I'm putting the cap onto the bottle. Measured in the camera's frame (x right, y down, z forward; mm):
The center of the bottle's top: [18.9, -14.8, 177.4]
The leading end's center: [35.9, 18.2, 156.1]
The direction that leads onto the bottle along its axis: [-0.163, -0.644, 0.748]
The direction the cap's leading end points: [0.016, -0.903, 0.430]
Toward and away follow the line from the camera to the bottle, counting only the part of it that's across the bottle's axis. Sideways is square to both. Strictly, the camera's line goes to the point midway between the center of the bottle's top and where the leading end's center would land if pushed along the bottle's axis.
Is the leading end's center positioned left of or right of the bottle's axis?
Right

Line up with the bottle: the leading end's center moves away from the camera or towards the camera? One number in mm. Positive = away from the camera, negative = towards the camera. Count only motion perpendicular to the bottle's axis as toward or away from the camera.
-14.5

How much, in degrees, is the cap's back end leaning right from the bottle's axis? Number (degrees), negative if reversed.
-18

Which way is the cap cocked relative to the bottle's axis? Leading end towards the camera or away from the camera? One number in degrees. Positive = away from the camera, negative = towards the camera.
-19
